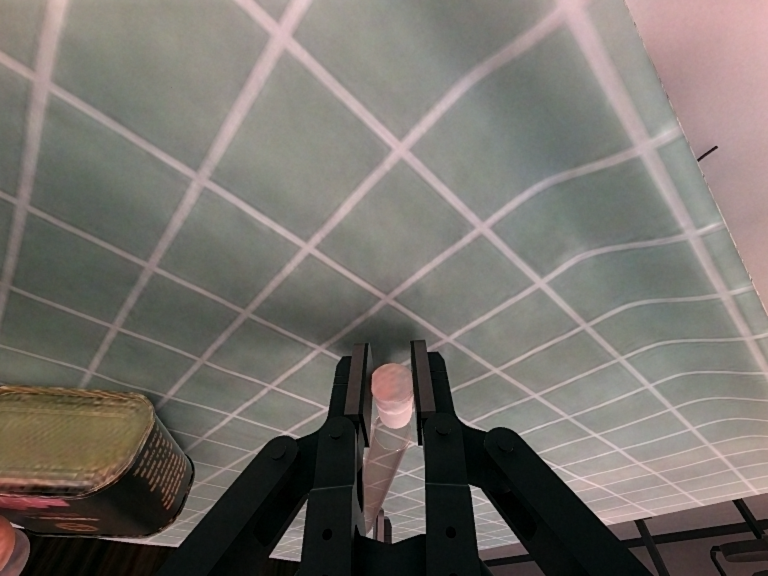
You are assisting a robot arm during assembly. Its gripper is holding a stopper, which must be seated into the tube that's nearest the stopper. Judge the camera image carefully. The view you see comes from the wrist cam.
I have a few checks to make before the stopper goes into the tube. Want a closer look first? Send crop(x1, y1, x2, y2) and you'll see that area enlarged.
crop(330, 360, 450, 480)
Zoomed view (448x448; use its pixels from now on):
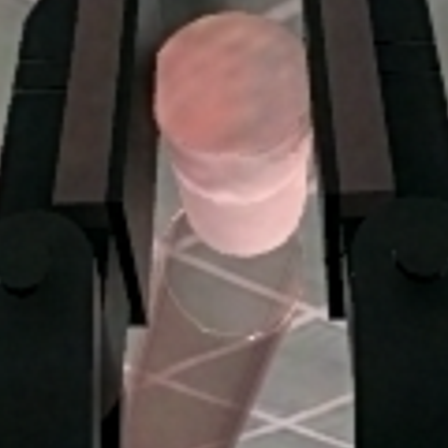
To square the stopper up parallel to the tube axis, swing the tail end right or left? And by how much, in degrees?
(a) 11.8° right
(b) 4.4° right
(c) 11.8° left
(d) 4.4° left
a
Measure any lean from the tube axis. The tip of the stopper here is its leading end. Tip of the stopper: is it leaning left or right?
Right.
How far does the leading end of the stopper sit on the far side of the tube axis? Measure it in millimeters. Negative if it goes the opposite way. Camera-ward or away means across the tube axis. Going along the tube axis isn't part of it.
7.0
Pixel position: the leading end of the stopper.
(244, 200)
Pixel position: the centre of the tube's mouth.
(232, 261)
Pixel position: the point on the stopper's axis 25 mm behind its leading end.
(233, 93)
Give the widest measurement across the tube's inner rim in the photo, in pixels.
143 px
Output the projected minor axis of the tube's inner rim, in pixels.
132 px
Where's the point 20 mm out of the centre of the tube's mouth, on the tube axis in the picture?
(256, 188)
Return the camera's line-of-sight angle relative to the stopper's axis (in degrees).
28.7°
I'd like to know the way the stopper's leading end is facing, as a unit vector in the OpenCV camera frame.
[0.08, 0.76, 0.65]
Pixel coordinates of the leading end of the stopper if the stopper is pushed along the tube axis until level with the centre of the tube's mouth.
(241, 210)
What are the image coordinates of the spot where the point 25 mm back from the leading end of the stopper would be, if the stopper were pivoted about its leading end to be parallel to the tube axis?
(275, 102)
